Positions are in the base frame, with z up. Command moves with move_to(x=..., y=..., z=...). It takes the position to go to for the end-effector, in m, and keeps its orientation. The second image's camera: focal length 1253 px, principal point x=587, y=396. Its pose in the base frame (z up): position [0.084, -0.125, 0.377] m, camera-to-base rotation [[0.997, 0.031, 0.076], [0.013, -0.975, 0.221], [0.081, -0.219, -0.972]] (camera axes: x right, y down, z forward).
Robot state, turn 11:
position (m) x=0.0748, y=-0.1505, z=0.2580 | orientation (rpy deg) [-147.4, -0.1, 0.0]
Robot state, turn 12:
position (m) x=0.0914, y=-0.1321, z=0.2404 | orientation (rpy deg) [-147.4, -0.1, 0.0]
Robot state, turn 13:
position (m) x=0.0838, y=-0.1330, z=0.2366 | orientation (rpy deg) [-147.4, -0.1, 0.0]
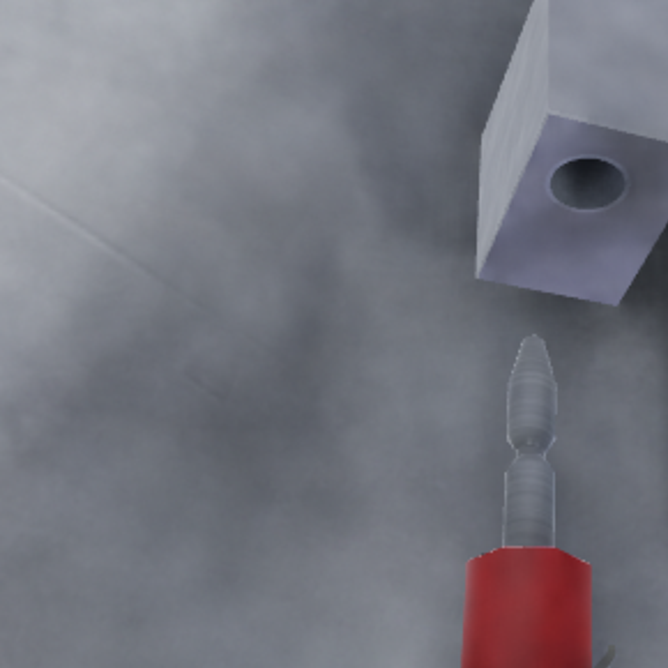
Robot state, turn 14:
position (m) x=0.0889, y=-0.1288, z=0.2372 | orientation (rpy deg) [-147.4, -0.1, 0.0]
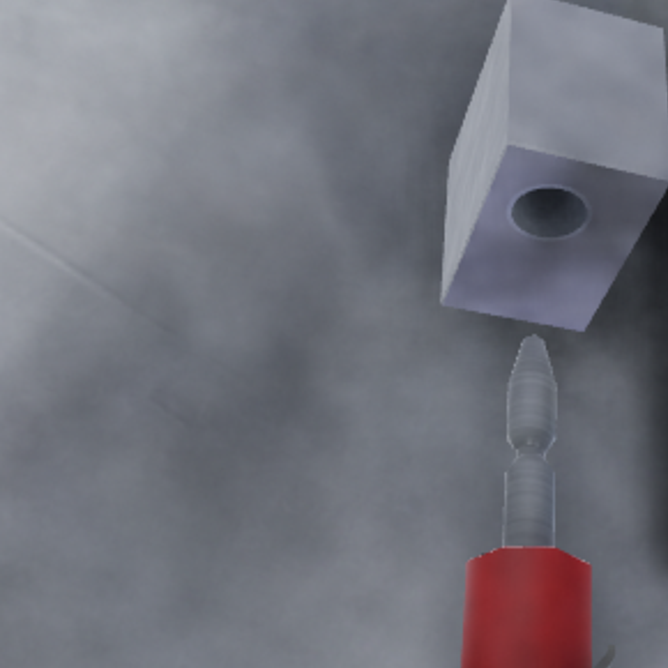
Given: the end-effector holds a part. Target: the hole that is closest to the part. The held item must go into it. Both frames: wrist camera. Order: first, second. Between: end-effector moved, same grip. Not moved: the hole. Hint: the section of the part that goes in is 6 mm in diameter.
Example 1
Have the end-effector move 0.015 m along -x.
move_to(x=0.0739, y=-0.1288, z=0.2372)
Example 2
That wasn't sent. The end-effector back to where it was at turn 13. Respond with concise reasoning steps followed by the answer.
Now at x=0.0889, y=-0.1288, z=0.2372
Move by x=-0.0051, y=-0.0042, z=-0.0006
x: 0.0889 - 0.0051 = 0.0838
y: -0.1288 - 0.0042 = -0.1330
z: 0.2372 - 0.0006 = 0.2366
=> move_to(x=0.0838, y=-0.1330, z=0.2366)
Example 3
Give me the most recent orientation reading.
[-147.4, -0.1, 0.0]
